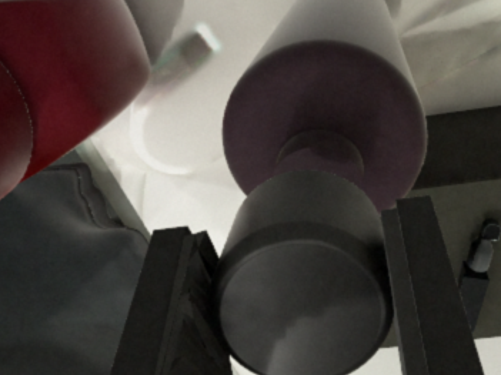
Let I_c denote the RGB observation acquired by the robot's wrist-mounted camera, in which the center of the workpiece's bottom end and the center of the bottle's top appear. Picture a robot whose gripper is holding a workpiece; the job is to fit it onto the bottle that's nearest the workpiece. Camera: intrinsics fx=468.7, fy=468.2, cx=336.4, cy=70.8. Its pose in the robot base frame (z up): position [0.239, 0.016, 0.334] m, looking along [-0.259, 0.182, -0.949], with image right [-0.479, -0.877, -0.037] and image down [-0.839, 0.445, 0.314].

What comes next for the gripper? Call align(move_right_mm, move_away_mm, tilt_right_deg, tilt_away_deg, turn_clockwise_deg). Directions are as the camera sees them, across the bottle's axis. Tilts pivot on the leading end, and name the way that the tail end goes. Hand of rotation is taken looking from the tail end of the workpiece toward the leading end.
align(0.5, 3.1, -2, 5, 0)
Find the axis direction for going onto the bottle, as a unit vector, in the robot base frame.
[0.00, 0.00, -1.00]
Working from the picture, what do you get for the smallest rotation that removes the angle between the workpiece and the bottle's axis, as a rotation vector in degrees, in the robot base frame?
[-4, -3, 0]
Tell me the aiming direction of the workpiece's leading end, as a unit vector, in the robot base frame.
[-0.05, 0.08, -1.00]
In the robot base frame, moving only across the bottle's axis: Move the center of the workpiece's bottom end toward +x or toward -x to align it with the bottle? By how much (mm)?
2.8 mm -x
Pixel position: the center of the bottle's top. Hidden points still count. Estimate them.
[317, 189]
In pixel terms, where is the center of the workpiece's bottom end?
[308, 238]
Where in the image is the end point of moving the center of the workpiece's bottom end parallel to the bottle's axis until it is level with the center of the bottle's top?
[316, 179]
